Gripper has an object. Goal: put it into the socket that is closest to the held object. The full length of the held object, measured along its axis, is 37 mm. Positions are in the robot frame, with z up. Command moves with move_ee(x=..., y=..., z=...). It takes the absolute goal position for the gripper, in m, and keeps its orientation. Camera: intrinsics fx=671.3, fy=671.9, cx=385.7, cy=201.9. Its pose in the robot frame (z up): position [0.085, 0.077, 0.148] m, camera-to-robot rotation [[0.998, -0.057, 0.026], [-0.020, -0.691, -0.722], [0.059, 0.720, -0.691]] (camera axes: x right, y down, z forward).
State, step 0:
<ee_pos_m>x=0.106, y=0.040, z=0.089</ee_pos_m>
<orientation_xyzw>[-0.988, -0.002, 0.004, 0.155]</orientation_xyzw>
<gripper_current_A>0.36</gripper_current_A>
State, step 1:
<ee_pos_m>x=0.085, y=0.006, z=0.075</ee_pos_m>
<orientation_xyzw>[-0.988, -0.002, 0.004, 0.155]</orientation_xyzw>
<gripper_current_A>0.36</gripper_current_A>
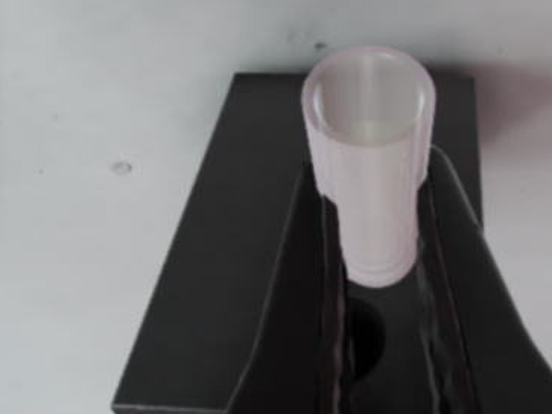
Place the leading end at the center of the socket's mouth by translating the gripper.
move_ee(x=0.077, y=-0.014, z=0.079)

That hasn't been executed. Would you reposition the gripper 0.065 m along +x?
move_ee(x=0.150, y=0.006, z=0.075)

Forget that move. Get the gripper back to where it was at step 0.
move_ee(x=0.106, y=0.040, z=0.089)
